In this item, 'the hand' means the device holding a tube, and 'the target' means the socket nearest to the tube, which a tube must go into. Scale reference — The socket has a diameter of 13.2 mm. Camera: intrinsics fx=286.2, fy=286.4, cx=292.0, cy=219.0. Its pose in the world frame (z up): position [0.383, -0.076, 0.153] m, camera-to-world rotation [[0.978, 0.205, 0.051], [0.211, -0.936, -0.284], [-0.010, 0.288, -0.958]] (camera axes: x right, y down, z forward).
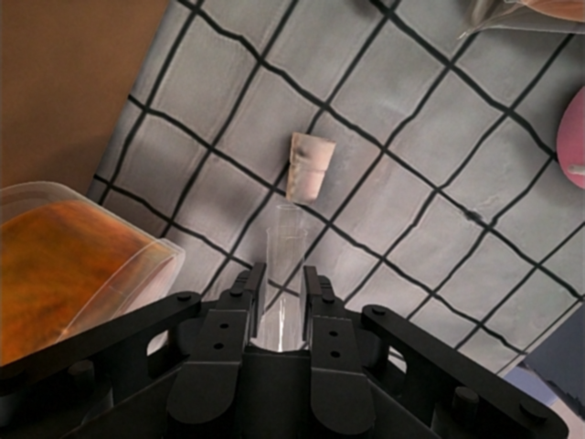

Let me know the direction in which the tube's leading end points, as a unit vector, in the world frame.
[-0.15, 0.99, -0.08]
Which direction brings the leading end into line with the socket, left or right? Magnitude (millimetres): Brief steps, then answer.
Leading end at (288, 207), socket at (300, 201)
Gap along the axis ≈ 3.7 mm
Pushed straight in, it lands at (290, 200)
Its miss has a component of 9.9 px left
Scale that way ≈ 2.0 px/mm
Offset = 9.9 / 2.0 = 5.0 mm
Answer: 5.0 mm right
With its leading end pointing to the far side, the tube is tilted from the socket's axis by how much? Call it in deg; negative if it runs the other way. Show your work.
Leading end at (288, 207)
50 mm back along its center line: (283, 299)
If it were straight, that would be at (269, 294)
The difference has a component of 2.9 px to the near side
At about 0.99 px/mm, that's 2.9 / 0.99 = 2.9 mm
Its rear end leans asin(2.9 / 50) = 3° that way, so its leading end points to the far side
Answer: 3
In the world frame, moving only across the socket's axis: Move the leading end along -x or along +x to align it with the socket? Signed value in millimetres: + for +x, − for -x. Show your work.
Move right ≈ 5.0 mm, along [1.00, 0.00, 0.05]
Move to the far side ≈ 2.8 mm, along [0.05, -0.02, -1.00]
x: 5.0 × 1.0 + 2.8 × 0.05 = 5.1 mm
Answer: 5.1
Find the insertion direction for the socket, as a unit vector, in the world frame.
[0.00, 1.00, -0.02]
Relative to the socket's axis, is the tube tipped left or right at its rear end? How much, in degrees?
9 deg right
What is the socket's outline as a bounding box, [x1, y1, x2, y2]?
[287, 197, 312, 205]
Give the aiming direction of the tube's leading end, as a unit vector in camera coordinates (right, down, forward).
[0.06, -0.98, -0.21]
